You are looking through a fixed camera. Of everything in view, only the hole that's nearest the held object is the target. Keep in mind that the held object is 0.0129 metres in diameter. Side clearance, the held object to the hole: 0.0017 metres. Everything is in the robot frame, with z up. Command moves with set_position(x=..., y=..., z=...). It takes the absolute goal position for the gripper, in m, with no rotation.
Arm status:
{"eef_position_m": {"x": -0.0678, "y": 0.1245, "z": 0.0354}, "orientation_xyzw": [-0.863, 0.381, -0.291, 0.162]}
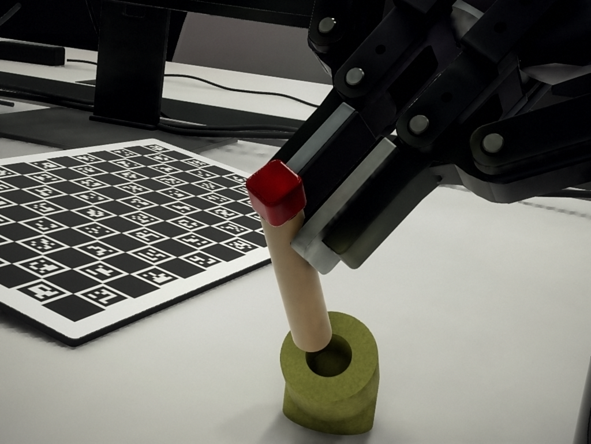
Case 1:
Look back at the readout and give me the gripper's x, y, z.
{"x": -0.0678, "y": 0.1245, "z": 0.0354}
